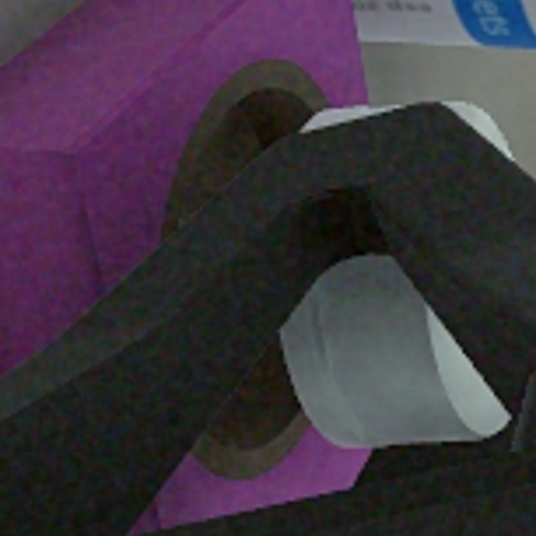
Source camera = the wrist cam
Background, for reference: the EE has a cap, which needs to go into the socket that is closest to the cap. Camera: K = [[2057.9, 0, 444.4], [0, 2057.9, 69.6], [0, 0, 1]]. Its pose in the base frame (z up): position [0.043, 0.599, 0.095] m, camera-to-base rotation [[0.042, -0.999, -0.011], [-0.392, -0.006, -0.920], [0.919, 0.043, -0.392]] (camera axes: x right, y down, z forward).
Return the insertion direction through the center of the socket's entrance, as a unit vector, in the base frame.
[0.00, 0.00, -1.00]
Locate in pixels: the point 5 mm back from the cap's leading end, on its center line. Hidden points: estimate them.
x=402, y=273
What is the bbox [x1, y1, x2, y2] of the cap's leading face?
[273, 110, 407, 447]
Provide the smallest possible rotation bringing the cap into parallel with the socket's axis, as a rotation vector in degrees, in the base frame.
[-3, -8, 0]
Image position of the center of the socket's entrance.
x=264, y=268
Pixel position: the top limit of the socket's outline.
x=282, y=88
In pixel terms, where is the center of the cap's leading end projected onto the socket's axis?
x=356, y=276
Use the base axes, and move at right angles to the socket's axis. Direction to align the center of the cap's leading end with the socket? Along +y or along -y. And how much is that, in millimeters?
-y, 2 mm
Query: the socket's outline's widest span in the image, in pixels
365 px
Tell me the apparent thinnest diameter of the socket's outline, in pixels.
169 px
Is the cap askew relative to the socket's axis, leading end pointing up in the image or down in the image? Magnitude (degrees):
Down, 8 degrees
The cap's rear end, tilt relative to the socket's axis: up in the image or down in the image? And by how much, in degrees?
Up, 8 degrees
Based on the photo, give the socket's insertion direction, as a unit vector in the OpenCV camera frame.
[-0.92, -0.04, 0.39]
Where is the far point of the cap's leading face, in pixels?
x=407, y=283
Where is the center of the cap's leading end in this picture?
x=345, y=276
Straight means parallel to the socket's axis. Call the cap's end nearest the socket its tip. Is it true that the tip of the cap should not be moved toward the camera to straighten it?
Yes
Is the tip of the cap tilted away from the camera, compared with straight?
No
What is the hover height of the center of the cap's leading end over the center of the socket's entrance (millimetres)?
9 mm
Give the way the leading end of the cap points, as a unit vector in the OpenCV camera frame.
[-0.94, 0.09, 0.34]
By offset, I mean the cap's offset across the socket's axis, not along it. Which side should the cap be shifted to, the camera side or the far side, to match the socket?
The far side, 2 mm.
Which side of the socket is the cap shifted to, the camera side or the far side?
The camera side, 2 mm.
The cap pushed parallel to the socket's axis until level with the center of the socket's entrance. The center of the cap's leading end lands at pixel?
x=252, y=268
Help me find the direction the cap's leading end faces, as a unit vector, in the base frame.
[-0.13, 0.05, -0.99]
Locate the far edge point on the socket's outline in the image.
x=342, y=275
